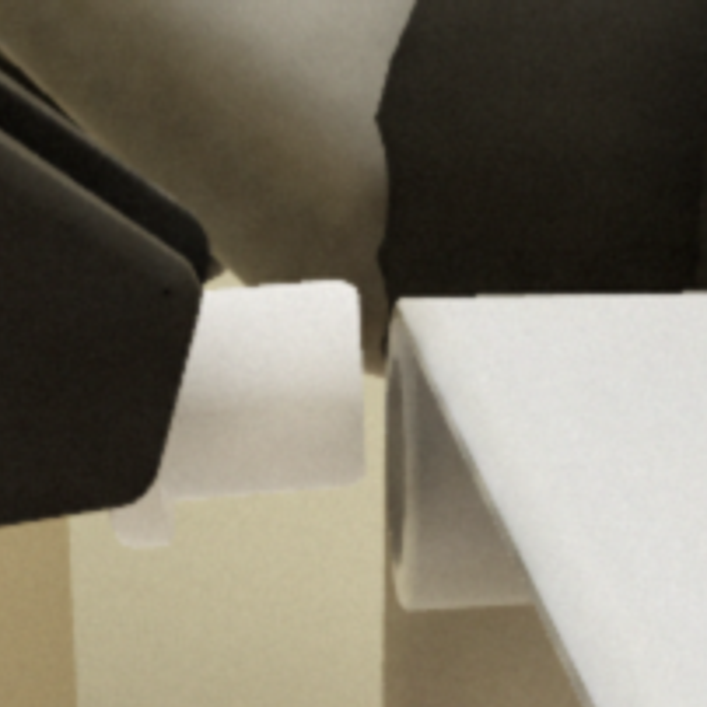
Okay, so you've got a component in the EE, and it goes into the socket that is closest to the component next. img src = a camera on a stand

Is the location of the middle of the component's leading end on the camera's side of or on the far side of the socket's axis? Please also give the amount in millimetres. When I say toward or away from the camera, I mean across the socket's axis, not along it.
Hard to tell from this view: somewhere between 3 mm to the camera's side and 10 mm to the far side. I'd look again from closer, or from another side.
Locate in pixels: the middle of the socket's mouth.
(397, 463)
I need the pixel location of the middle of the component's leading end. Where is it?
(361, 382)
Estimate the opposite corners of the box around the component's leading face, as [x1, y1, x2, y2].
[356, 279, 366, 485]
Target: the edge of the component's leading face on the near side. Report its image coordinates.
(362, 381)
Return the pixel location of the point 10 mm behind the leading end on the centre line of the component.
(202, 395)
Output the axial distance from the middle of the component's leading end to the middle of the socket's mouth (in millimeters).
2 mm
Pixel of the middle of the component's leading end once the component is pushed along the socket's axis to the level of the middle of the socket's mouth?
(397, 380)
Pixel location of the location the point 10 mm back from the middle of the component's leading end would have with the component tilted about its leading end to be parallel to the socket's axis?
(201, 391)
